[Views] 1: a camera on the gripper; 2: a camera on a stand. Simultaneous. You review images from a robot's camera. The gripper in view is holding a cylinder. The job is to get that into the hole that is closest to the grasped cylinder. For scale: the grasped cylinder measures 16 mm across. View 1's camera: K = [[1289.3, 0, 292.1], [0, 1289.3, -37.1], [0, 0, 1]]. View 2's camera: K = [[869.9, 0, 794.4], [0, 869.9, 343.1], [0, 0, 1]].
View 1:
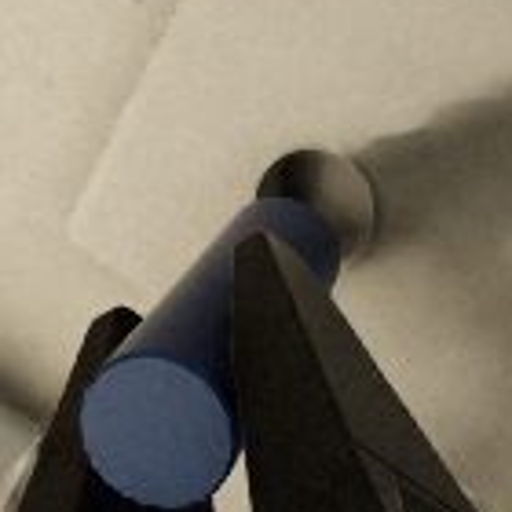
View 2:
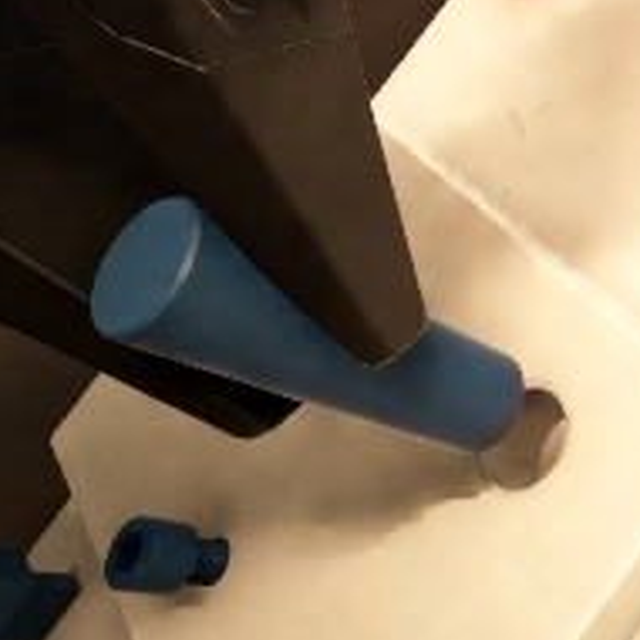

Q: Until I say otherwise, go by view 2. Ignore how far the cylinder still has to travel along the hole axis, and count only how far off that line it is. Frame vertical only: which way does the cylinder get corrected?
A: Toward the bottom
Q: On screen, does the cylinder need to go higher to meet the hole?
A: No
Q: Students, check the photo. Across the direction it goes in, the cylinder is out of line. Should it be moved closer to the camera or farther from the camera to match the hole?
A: Farther
